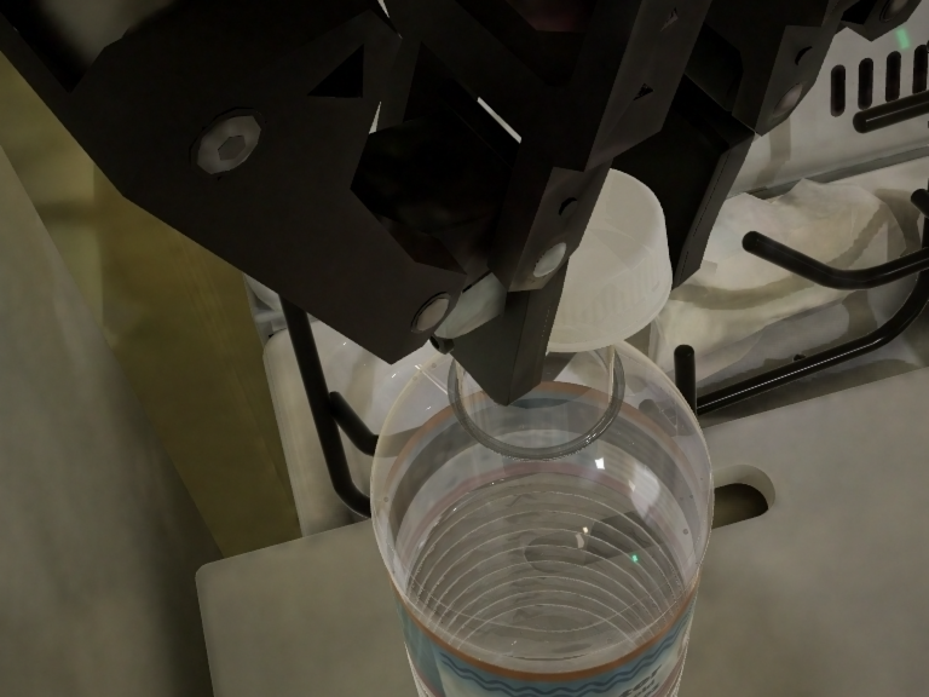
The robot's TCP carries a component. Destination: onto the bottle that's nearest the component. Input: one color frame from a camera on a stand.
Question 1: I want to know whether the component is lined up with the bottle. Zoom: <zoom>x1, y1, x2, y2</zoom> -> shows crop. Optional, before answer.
<zoom>300, 40, 810, 550</zoom>
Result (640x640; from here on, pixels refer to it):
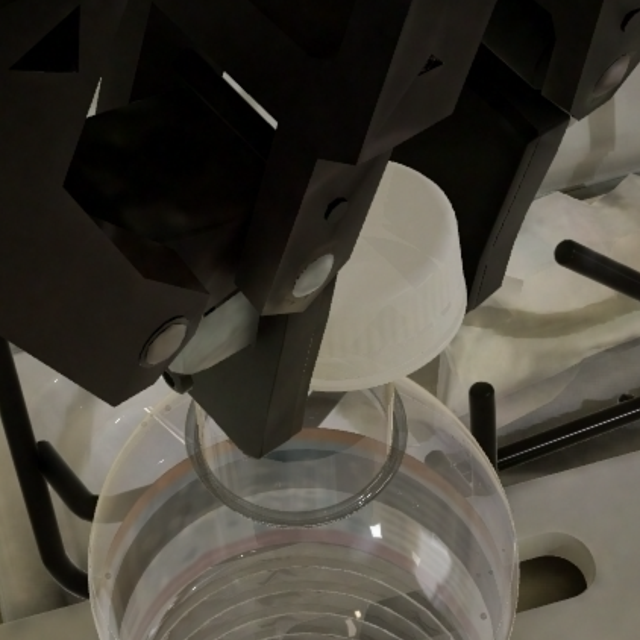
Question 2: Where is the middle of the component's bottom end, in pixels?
(346, 305)
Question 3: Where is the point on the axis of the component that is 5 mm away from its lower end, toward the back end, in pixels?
(341, 274)
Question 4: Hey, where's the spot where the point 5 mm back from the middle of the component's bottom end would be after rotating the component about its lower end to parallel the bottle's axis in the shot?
(346, 279)
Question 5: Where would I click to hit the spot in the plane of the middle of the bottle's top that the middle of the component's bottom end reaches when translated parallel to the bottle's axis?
(346, 383)
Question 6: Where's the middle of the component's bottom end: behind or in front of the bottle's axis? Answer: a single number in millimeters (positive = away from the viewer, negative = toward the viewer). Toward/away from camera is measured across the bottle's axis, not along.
6.3
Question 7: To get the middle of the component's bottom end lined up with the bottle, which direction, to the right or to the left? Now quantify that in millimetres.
6.5 mm left
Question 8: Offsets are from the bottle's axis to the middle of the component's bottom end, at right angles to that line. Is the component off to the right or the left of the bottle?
It's off to the right.
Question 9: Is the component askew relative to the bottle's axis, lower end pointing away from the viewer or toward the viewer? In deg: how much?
9.2° toward
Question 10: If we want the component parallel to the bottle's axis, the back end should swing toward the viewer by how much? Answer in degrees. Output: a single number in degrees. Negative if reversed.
9.2
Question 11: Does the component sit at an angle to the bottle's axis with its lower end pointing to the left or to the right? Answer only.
Right
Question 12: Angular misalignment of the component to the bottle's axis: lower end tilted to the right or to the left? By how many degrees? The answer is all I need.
6.6° right
